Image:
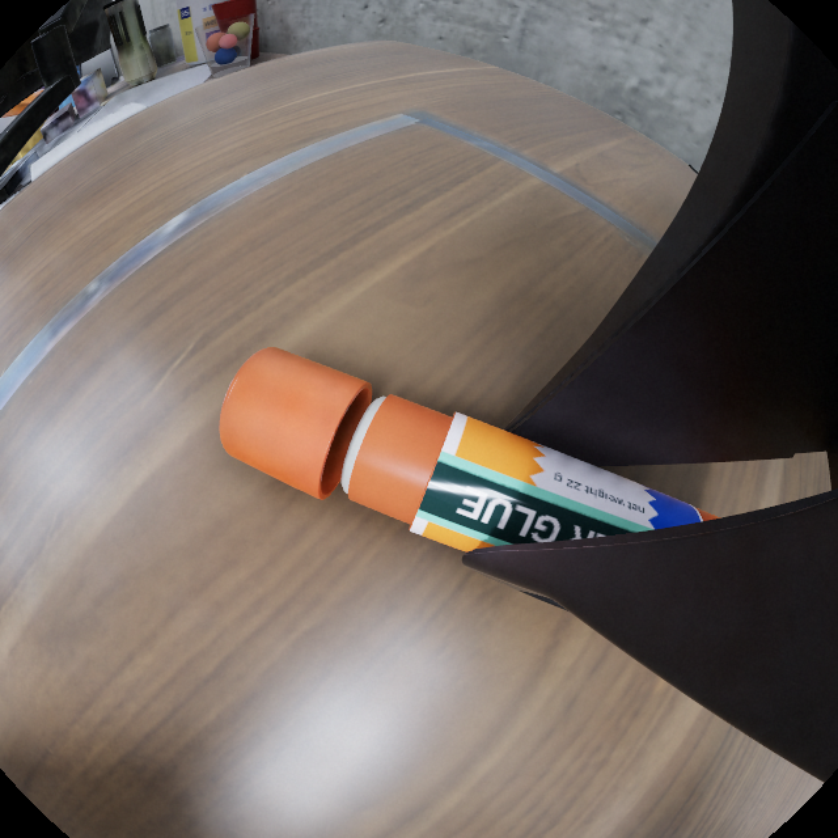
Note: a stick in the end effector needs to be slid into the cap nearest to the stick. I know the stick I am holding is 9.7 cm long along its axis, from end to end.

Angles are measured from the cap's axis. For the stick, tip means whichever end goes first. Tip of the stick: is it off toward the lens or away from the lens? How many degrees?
Away from the lens, 2°
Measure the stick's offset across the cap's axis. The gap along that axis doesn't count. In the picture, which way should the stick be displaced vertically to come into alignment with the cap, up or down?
Down
